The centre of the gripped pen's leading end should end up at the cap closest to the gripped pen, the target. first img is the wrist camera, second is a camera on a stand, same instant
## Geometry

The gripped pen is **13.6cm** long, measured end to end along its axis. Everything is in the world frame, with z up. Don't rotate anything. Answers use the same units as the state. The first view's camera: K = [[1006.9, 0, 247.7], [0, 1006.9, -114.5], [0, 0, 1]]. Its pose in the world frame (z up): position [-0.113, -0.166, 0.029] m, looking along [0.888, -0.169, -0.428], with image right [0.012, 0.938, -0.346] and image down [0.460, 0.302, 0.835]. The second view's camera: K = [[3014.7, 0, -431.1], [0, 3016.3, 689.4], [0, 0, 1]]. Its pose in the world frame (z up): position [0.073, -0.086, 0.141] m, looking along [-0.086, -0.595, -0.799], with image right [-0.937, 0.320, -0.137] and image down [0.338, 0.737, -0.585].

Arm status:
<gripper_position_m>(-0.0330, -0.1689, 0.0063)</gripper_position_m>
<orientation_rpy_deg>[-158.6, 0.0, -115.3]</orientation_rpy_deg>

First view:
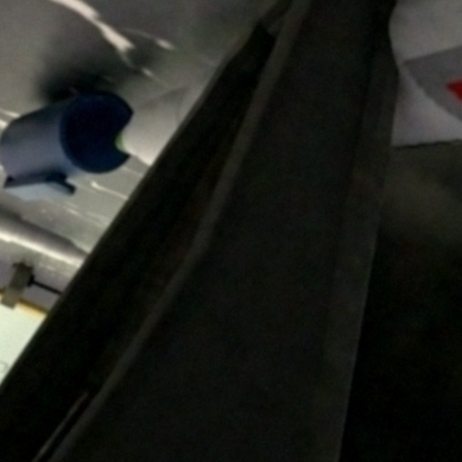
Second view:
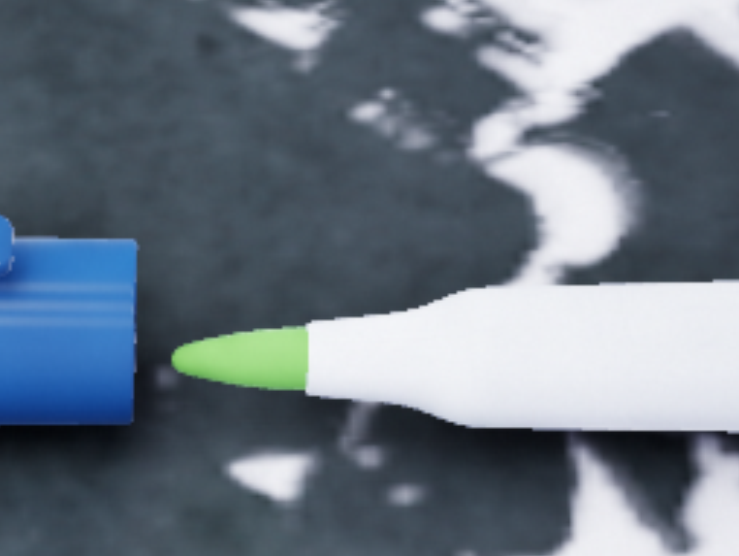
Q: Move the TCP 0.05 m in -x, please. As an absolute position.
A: (-0.0830, -0.1689, 0.0063)
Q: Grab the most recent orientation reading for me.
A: [-158.6, 0.0, -115.3]
